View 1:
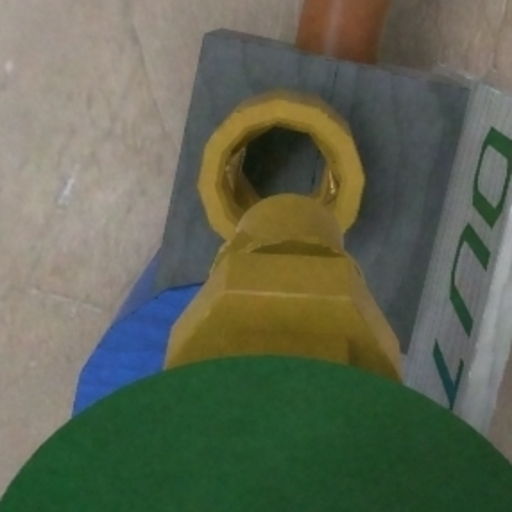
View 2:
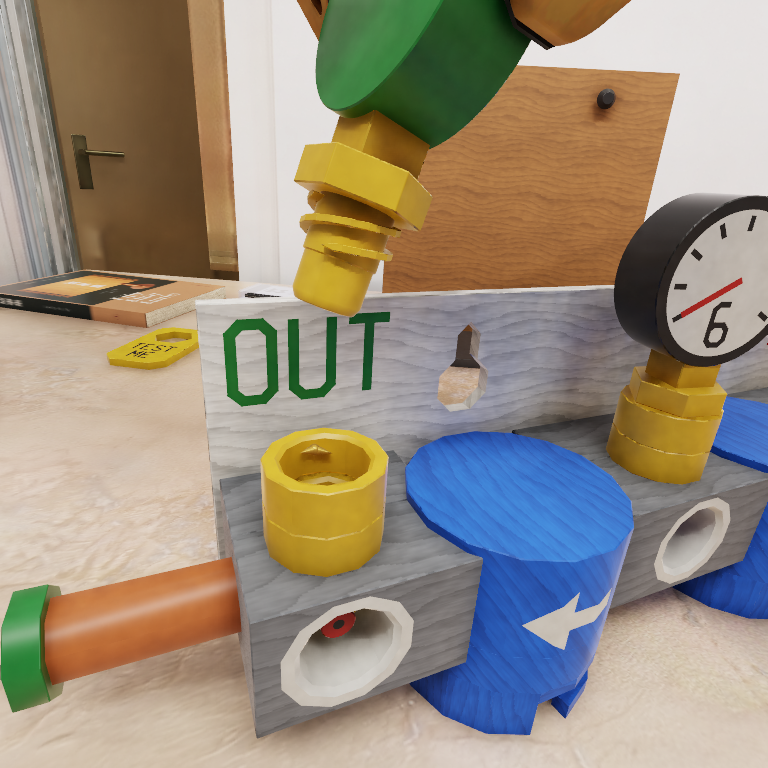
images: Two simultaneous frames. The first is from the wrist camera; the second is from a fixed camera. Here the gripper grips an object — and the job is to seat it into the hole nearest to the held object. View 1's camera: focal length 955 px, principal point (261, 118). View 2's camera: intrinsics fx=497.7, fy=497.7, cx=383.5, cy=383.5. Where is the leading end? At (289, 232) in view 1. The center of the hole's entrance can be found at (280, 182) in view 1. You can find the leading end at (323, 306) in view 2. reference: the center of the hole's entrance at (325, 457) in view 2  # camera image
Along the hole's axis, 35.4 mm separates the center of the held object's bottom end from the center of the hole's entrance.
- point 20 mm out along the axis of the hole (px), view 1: (277, 206)
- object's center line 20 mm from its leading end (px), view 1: (285, 326)
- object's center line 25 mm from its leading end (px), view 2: (363, 190)
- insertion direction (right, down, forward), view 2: [-0.06, 0.92, 0.38]
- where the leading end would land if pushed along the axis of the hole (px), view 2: (322, 452)
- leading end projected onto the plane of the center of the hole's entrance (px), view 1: (293, 184)
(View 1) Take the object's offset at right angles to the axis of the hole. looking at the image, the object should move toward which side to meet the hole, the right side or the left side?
the left side
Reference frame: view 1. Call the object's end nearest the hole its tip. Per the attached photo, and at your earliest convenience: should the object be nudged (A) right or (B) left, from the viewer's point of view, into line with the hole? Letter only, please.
B
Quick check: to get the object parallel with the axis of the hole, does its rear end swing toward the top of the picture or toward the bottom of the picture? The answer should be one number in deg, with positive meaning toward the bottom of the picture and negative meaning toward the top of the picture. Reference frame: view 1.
-21
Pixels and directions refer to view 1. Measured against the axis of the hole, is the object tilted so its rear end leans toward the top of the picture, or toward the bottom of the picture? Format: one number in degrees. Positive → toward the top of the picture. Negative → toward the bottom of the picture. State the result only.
-21
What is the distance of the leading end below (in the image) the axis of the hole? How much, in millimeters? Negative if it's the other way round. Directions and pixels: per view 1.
0.3
